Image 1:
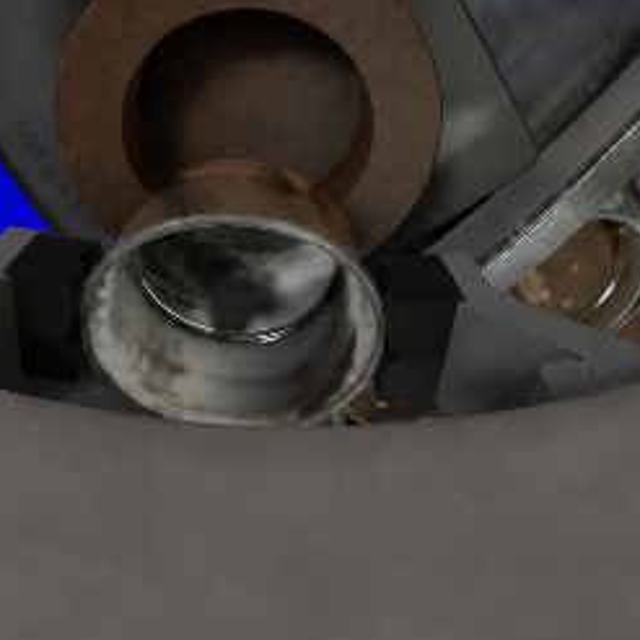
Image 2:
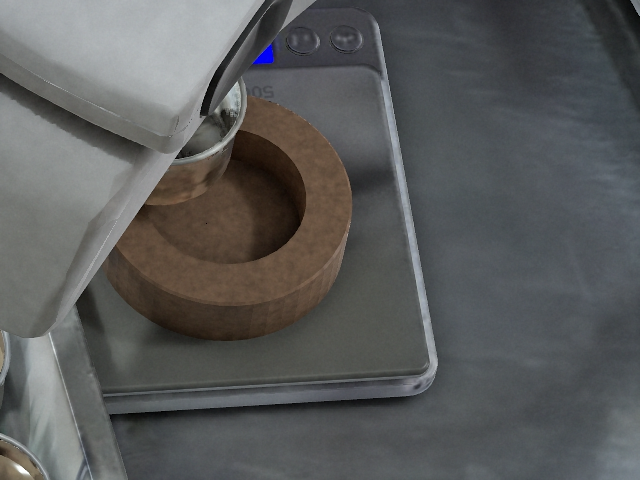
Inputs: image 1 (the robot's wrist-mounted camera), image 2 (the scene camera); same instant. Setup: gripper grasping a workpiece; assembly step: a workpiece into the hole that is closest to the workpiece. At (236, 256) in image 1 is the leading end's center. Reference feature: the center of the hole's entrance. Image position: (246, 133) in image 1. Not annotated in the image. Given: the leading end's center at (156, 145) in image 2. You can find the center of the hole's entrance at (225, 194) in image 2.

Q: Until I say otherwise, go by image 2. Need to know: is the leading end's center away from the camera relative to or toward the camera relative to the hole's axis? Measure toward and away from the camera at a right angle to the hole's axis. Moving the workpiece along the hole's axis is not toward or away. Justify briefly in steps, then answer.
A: Image 2: leading end at (156, 145), hole at (225, 194)
Image 1: leading end at (236, 256), hole at (246, 133)
Let g be the gap along the axis, d the offset away from image 2's camera, and s the offset to the right in image 2
s ≈ -19.3 mm
In image 2 it looks 10.3 mm out along the axis: 0.56 g + 0.83 d + 0.02 s = 10.3
In image 1 it looks 0.0 mm across the axis (right is positive): -0.91 d - 0.42 s = 0.0
Solving: g = 5.9 mm, d = 8.9 mm
=> Away

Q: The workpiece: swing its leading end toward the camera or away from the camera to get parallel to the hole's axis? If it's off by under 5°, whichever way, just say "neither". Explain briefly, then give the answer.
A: If it were straight, the workpiece would be seen about 35° from end-on
It's seen about 34° from end-on
Its back end leans 35 - 34 = 1° toward the camera, so its leading end points away from the camera
=> neither

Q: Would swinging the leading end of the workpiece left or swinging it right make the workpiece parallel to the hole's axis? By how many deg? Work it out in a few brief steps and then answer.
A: Leading end at (156, 145)
10 mm back along its center line: (159, 123)
If it were straight, that would be at (158, 123)
The difference has a component of 0.6 px right
At about 3.88 px/mm, that's 0.6 / 3.88 = 0.2 mm
Its back end leans asin(0.2 / 10) = 1° that way, so its leading end points left
=> Right, 1°
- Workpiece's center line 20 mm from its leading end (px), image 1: (231, 328)
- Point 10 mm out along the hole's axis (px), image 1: (244, 157)
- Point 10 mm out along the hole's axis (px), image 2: (228, 173)
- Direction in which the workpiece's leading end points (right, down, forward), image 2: [-0.12, 0.52, 0.84]
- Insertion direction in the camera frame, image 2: [-0.11, 0.54, 0.84]
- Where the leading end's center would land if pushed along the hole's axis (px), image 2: (155, 157)
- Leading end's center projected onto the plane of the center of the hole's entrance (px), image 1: (237, 239)

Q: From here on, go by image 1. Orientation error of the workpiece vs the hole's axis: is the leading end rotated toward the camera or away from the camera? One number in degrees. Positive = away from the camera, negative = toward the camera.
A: 1

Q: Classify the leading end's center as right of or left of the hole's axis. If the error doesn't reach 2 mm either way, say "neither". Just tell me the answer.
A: neither
